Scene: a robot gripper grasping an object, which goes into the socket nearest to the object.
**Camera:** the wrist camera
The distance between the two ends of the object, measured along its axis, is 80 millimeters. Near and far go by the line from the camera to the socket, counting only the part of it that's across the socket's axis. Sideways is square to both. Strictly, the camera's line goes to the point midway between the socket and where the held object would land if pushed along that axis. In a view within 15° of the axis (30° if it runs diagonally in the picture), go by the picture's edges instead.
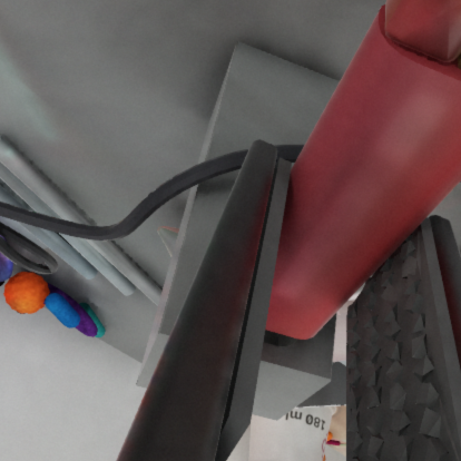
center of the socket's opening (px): [251, 309]
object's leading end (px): [271, 310]
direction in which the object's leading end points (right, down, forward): [-0.33, 0.49, 0.80]
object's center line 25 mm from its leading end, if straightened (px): [319, 250]
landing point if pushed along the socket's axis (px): [264, 319]
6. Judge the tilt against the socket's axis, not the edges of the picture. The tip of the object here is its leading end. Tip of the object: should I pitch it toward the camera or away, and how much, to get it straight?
Away, 3°
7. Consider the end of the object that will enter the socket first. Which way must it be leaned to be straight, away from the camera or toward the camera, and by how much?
Away from the camera, 3°
